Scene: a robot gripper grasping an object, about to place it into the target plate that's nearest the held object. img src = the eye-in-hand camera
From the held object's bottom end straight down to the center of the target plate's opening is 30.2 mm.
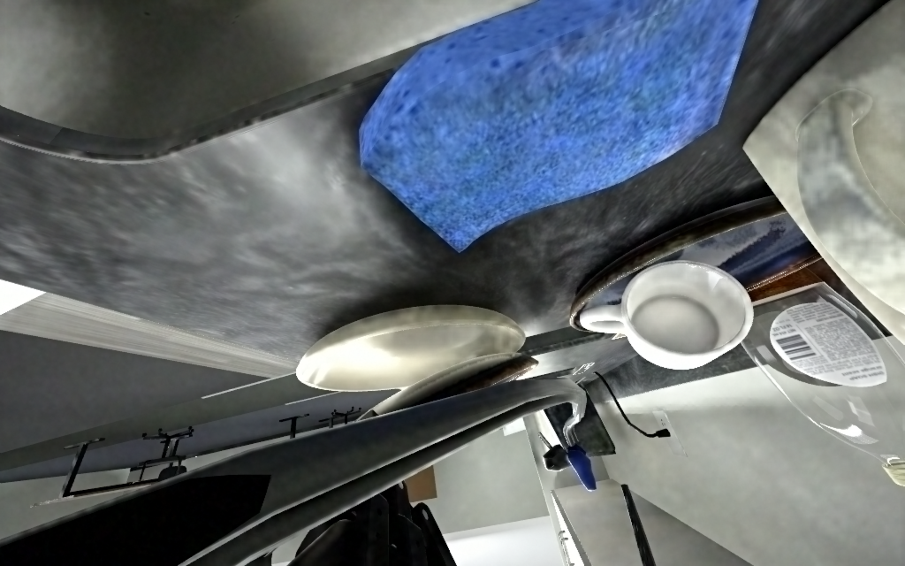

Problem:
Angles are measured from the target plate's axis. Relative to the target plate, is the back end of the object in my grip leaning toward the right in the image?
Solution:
Yes
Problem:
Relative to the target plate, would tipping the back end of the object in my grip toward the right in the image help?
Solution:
No
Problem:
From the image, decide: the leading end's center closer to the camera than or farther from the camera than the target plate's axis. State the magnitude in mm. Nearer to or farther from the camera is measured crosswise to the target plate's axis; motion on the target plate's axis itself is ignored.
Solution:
Can't tell exactly from this view: probably between 4.0 mm closer and 14.0 mm farther. A closer look or another angle would help.
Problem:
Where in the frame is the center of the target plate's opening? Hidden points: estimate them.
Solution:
(419, 365)
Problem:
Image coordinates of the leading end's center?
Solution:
(424, 395)
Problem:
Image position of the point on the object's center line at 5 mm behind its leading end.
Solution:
(426, 400)
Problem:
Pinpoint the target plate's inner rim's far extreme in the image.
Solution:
(422, 384)
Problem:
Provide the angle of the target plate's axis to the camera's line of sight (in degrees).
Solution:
77 deg
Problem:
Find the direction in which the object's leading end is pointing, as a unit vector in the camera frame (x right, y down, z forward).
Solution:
[-0.45, -0.78, 0.43]
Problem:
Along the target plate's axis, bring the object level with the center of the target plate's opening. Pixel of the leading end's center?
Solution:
(420, 365)
